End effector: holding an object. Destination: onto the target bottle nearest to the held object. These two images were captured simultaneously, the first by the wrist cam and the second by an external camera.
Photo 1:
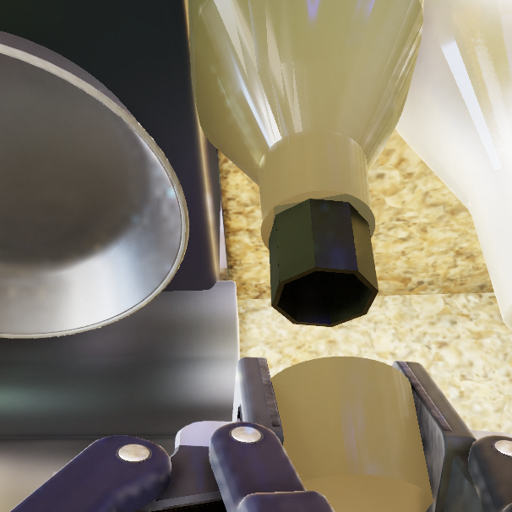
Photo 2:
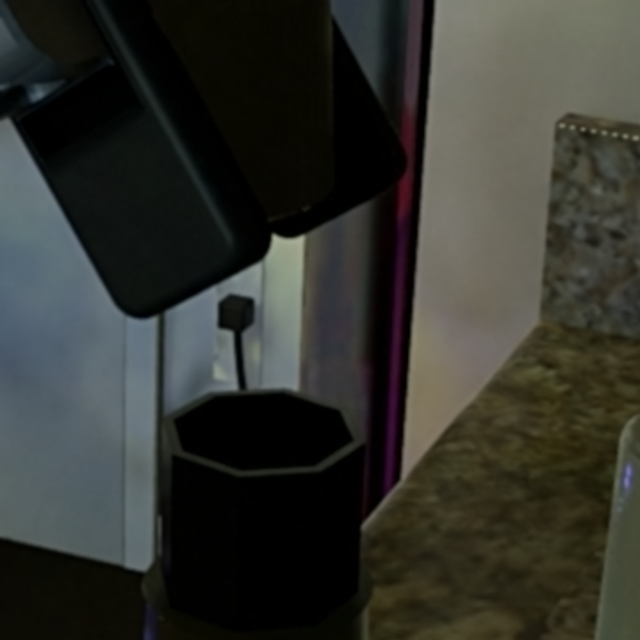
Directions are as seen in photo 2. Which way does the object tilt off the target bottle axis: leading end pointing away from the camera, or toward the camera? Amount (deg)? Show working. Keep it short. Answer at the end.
If it were straight, the object would be seen about 70° from end-on
It's seen about 72° from end-on
Its rear end leans 72 - 70 = 2° away from the camera, so its leading end points toward the camera
=> 2 deg toward

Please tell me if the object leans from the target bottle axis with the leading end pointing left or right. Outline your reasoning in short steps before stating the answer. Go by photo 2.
Leading end at (205, 188)
20 mm back along its center line: (198, 29)
If it were straight, that would be at (207, 31)
The difference has a component of 9.5 px left
At about 8.44 px/mm, that's 9.5 / 8.44 = 1.1 mm
Its rear end leans asin(1.1 / 20) = 3° that way, so its leading end points right
=> Right

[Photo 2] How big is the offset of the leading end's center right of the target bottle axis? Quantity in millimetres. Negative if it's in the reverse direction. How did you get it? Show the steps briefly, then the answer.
Leading end at (205, 188), target bottle at (263, 430)
Gap along the axis ≈ 31.8 mm
Pushed straight on, it lands at (201, 419)
Its miss has a component of 62.0 px left
Scale that way ≈ 7.83 px/mm
Offset = 62.0 / 7.83 = 7.9 mm
=> -7.9

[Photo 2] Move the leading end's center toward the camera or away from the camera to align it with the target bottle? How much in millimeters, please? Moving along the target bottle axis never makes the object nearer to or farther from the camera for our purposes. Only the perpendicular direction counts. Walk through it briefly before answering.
Photo 2: leading end at (205, 188), target bottle at (263, 430)
Photo 1: leading end at (334, 396), target bottle at (323, 298)
Let g be the gap along the axis, d the offset away from photo 2's camera, and s the offset to the right in photo 2
s ≈ -7.9 mm
In photo 2 it looks 29.8 mm out along the axis: 0.9 g + 0.44 d + 0.01 s = 29.8
In photo 1 it looks 0.3 mm across the axis (right is positive): 0.95 d + 0.32 s = 0.3
Solving: g = 31.7 mm, d = 3.0 mm
=> 3.0 mm toward
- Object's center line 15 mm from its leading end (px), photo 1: (341, 461)
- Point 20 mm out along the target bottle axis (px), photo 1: (330, 368)
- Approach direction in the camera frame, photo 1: [0.04, -0.80, 0.60]
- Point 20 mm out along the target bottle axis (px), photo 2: (267, 286)
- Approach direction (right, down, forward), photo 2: [-0.08, 0.92, 0.39]
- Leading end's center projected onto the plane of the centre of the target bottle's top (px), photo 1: (323, 278)
